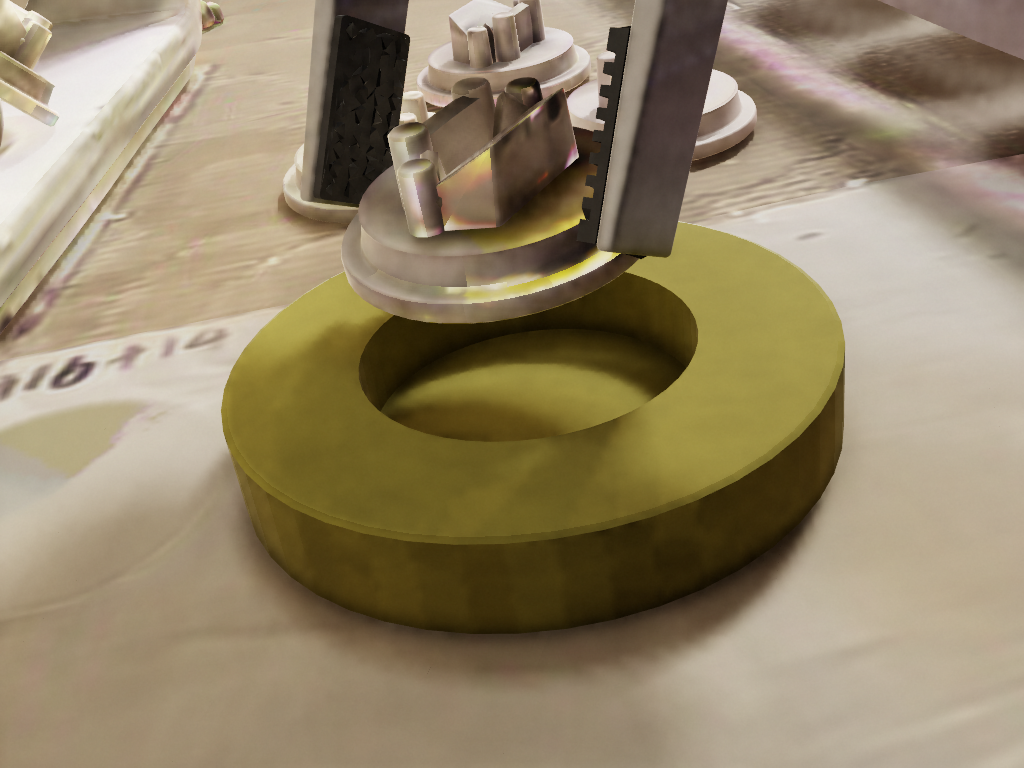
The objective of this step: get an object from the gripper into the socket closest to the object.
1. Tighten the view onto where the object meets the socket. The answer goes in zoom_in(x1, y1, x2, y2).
zoom_in(230, 0, 840, 610)
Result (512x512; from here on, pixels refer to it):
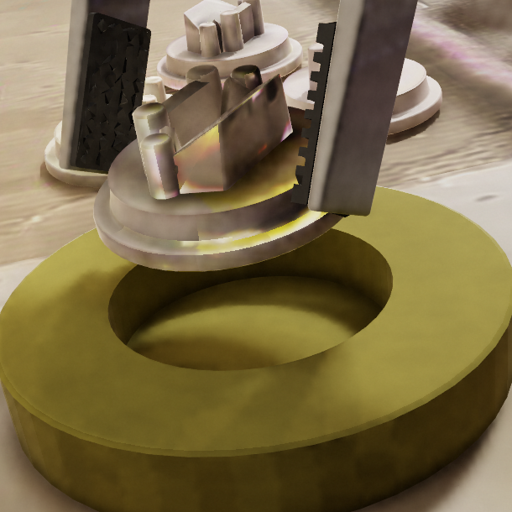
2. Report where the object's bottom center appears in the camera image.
(228, 197)
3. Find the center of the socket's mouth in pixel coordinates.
(248, 288)
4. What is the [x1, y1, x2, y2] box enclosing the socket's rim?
[108, 222, 392, 370]
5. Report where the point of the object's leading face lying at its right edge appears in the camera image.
(361, 171)
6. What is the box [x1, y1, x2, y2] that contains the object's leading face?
[97, 134, 363, 273]
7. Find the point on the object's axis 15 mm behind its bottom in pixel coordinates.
(217, 143)
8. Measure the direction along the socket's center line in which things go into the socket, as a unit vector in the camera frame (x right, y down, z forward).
[0.13, 0.84, 0.52]
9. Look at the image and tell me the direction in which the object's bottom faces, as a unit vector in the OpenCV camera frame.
[0.18, 0.80, 0.58]
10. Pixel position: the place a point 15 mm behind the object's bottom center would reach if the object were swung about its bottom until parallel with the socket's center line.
(220, 141)
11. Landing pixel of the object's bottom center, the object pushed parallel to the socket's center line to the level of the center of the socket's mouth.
(238, 265)
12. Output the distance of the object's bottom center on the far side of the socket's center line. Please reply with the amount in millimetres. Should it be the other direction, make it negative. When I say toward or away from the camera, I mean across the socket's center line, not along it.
+12
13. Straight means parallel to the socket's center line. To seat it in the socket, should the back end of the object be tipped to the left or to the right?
right
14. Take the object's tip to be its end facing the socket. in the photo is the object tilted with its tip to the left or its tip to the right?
right
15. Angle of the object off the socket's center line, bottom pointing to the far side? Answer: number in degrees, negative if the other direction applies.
+4
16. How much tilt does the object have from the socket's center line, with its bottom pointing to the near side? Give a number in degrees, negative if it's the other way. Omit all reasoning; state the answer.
-4
